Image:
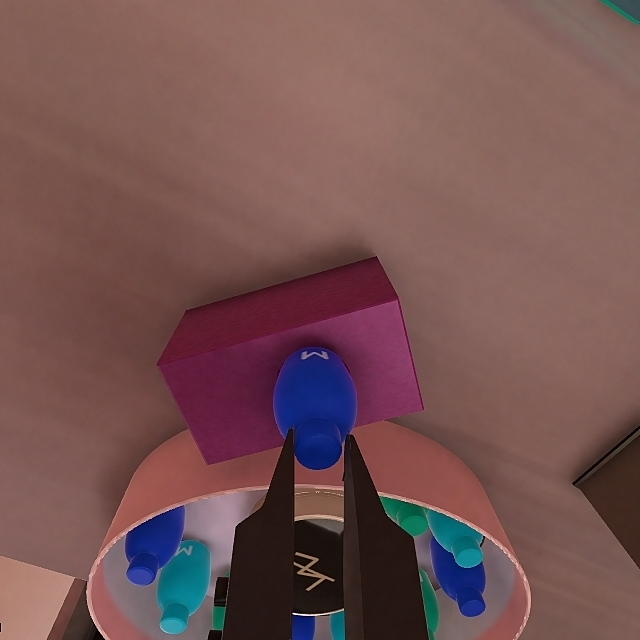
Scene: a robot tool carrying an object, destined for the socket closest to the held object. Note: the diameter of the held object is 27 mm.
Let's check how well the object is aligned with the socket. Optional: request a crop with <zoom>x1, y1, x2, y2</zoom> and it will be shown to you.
<zoom>210, 270, 420, 480</zoom>
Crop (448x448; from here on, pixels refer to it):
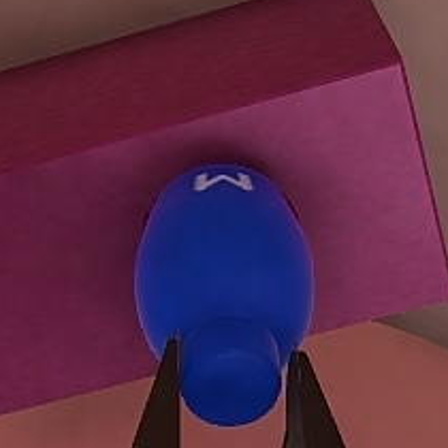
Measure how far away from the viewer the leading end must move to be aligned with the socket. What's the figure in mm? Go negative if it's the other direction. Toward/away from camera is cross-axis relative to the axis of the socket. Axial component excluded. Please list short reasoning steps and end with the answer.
Leading end at [220, 222], socket at [221, 243]
Gap along the axis ≈ 1.2 mm
Pushed straight in, it lands at [220, 218]
Its miss has a component of 24.5 px toward the viewer
Scale that way ≈ 5.09 px/mm
Offset = 24.5 / 5.09 = 4.8 mm
Final answer: 4.8
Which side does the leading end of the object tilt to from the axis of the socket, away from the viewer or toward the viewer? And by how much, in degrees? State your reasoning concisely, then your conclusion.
If it were straight, the object would be seen about 31° from end-on
It's seen about 32° from end-on
Its back end leans 32 - 31 = 1° away from the viewer, so its leading end points toward the viewer
Final answer: Toward, 1°
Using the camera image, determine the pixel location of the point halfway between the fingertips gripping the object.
[229, 345]
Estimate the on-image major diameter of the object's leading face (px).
141 px
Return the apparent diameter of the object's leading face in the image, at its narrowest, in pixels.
119 px
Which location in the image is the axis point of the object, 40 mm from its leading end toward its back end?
[231, 385]
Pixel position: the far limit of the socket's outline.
[225, 310]
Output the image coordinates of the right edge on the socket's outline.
[303, 238]
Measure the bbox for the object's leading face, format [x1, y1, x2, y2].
[149, 160, 290, 280]
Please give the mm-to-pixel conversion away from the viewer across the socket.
5.0
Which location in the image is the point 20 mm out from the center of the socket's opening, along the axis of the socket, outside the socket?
[225, 314]
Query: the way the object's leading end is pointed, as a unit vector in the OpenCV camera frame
[-0.05, -0.42, 0.90]
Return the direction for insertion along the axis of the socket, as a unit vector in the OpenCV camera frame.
[-0.04, -0.42, 0.91]
